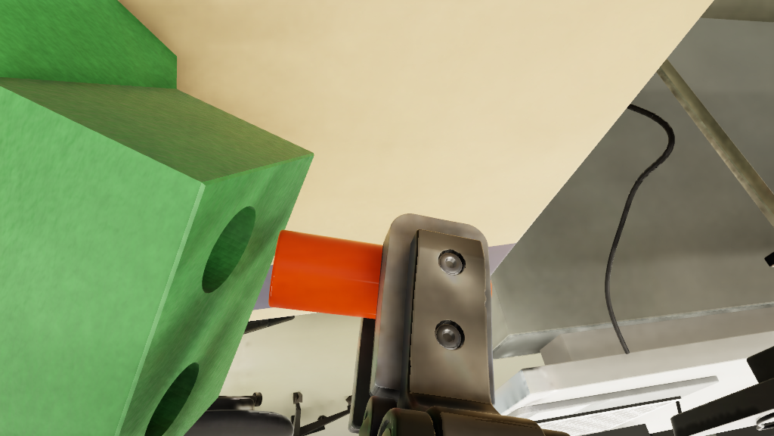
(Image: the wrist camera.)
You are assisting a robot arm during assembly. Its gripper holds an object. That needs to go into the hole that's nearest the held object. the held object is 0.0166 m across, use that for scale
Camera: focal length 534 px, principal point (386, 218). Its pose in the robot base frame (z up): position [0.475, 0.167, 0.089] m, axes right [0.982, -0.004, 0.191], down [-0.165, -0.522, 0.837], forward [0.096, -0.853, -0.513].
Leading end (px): (274, 267)
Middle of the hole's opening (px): (230, 249)
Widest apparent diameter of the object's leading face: 78 px
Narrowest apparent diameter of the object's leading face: 4 px
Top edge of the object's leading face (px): (280, 229)
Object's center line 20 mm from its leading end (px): (366, 279)
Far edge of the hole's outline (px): (242, 255)
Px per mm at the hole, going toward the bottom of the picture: 5.1
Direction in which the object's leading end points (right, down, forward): [-0.98, -0.15, -0.14]
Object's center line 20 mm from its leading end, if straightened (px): (358, 308)
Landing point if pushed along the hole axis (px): (241, 251)
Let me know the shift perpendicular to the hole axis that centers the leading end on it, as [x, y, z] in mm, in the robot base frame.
[-0.7, 7.0, 3.1]
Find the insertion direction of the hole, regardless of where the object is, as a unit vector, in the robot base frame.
[-0.81, 0.17, -0.56]
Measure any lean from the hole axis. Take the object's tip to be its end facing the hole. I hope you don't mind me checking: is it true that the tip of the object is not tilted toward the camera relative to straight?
No
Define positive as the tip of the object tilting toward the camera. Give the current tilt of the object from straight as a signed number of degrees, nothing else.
9.4
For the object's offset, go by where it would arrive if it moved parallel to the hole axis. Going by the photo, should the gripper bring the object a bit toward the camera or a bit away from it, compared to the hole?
A bit toward the camera, 7.7 mm.
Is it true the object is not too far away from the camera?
No
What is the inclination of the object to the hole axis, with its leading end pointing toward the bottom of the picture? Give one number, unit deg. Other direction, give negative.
18.3
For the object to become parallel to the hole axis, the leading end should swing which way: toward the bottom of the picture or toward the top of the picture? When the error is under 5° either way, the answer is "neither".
Up
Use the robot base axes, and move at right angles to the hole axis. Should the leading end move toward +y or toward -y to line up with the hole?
+y
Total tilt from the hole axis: 20.5°
